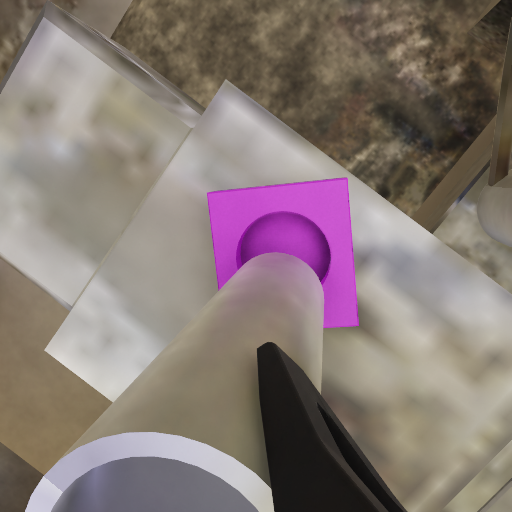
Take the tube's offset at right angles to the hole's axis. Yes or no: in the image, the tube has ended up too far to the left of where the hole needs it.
Yes
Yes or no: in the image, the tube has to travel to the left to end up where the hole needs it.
No
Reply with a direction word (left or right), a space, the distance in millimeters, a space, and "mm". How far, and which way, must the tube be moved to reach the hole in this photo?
right 2 mm
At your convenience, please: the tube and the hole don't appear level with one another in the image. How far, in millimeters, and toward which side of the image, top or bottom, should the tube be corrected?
Toward the top, 18 mm
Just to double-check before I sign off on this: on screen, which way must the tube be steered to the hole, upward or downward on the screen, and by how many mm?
Upward, 18 mm
